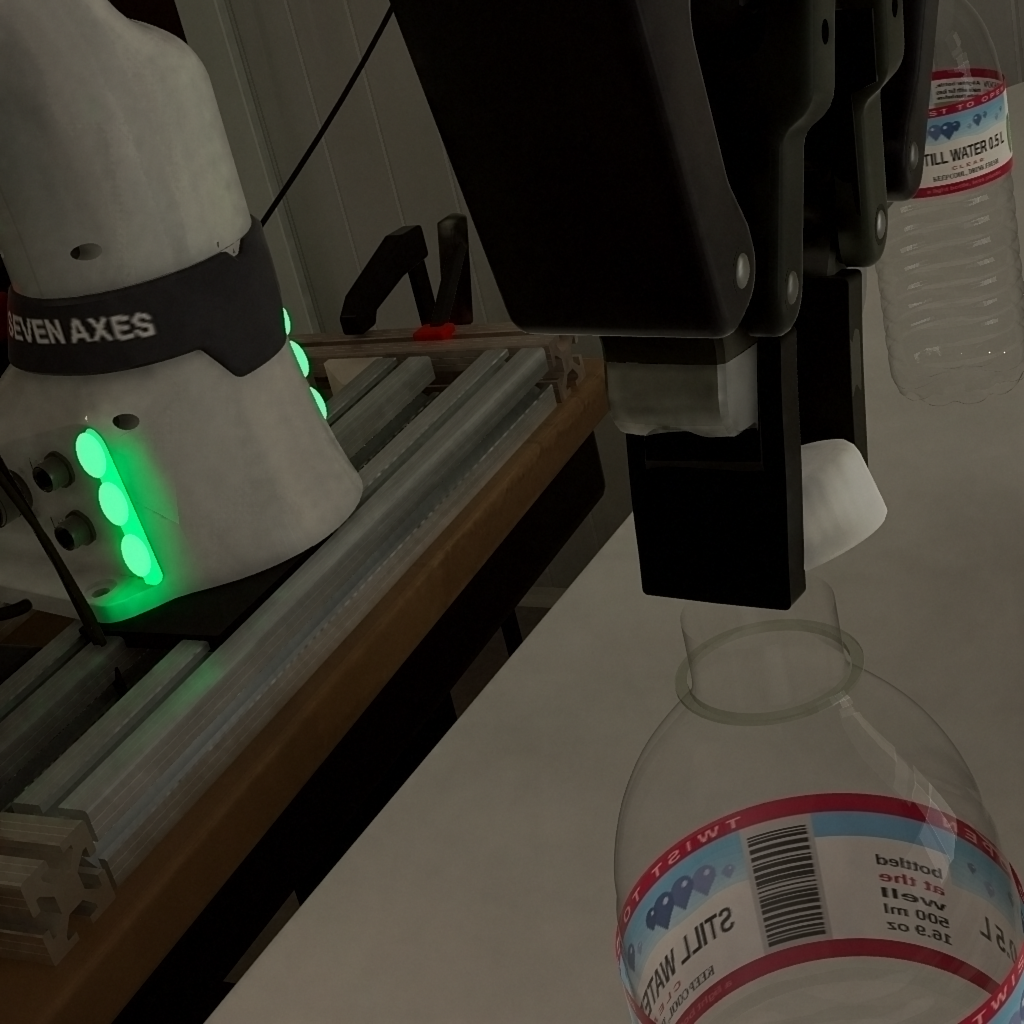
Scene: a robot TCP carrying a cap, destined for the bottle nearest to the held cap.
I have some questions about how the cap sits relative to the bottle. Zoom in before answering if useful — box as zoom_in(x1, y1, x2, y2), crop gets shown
zoom_in(614, 320, 1024, 730)
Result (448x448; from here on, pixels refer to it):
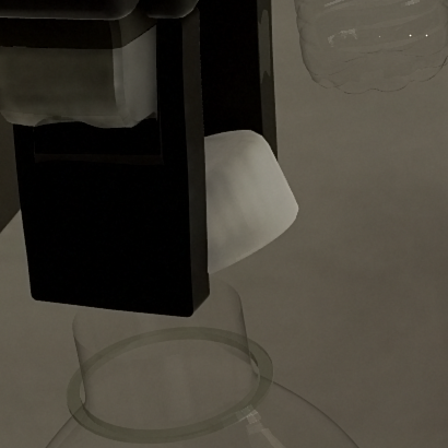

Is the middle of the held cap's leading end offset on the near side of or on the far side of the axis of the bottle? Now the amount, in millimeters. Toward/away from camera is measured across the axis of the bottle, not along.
Far side, 4 mm

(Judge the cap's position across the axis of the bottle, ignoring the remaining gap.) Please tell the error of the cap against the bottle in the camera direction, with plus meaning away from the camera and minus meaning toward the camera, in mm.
+4 mm

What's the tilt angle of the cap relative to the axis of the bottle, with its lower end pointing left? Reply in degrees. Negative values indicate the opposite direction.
-13

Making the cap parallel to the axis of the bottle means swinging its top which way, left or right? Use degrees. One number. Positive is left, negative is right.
-13

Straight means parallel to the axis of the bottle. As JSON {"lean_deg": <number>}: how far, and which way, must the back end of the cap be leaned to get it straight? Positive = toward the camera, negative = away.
{"lean_deg": 14}

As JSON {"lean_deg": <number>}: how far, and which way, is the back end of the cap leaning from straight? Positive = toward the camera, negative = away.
{"lean_deg": -14}

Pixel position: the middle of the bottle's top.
[155, 314]

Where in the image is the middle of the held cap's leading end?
[198, 252]

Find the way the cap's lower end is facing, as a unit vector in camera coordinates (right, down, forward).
[0.42, 0.90, 0.14]

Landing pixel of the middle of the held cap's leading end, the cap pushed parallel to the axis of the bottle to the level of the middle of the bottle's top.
[204, 291]
